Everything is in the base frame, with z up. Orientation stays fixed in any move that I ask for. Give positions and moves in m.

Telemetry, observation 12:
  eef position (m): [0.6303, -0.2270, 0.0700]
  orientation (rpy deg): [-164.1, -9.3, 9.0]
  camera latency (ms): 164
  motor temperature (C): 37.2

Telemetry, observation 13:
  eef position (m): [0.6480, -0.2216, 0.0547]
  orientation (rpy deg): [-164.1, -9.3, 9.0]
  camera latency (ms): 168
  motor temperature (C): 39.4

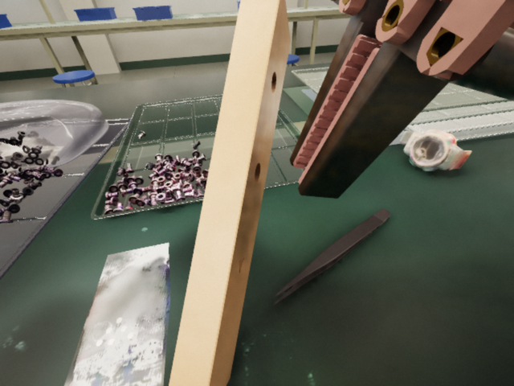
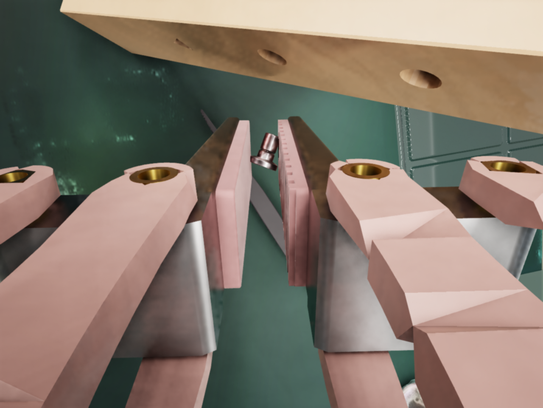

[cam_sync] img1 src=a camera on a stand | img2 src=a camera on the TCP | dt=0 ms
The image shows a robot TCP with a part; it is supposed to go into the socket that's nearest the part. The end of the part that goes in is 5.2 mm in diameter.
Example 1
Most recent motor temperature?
39.4 C
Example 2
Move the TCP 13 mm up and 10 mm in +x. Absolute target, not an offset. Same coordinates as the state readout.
[0.6580, -0.2216, 0.0677]
